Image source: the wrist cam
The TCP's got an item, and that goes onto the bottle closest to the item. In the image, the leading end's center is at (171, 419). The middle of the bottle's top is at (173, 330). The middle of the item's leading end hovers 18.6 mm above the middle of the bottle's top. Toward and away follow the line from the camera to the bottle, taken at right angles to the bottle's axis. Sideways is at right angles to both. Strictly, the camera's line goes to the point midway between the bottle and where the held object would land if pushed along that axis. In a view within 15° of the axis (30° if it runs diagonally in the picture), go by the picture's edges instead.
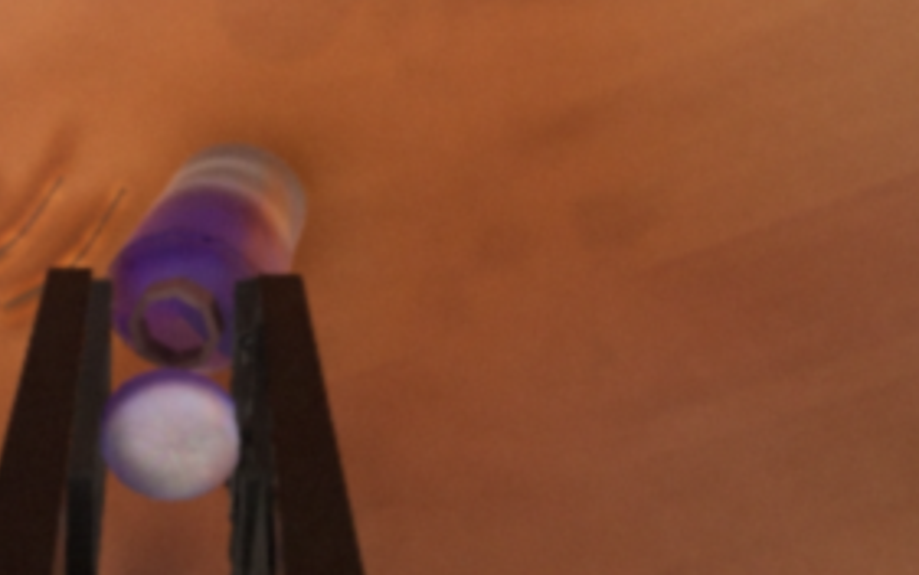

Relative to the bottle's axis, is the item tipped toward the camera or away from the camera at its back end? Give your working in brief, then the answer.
Leading end at (171, 419)
10 mm back along its center line: (170, 461)
If it were straight, that would be at (153, 461)
The difference has a component of 7.0 px toward the camera
At about 6.91 px/mm, that's 7.0 / 6.91 = 1.0 mm
Its back end leans asin(1.0 / 10) = 6° that way, so its leading end points away from the camera
Final answer: Toward
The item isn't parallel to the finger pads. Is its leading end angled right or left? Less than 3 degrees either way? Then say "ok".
ok
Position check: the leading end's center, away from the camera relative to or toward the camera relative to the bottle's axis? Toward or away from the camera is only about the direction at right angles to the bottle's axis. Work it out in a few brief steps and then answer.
Leading end at (171, 419), bottle at (173, 330)
Gap along the axis ≈ 18.6 mm
Pushed straight on, it lands at (200, 352)
Its miss has a component of 7.7 px away from the camera
Scale that way ≈ 6.17 px/mm
Offset = 7.7 / 6.17 = 1.2 mm
Final answer: Away
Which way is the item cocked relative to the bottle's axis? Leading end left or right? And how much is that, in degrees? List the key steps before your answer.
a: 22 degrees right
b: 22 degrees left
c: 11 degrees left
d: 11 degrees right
Leading end at (171, 419)
10 mm back along its center line: (170, 461)
If it were straight, that would be at (153, 461)
The difference has a component of 15.5 px right
At about 8.11 px/mm, that's 15.5 / 8.11 = 1.9 mm
Its back end leans asin(1.9 / 10) = 11° that way, so its leading end points left
Final answer: c
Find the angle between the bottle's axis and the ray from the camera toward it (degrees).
30
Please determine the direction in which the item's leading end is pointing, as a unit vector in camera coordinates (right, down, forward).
[-0.02, -0.25, 0.97]
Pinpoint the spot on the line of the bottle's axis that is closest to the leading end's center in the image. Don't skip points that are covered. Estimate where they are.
(141, 396)
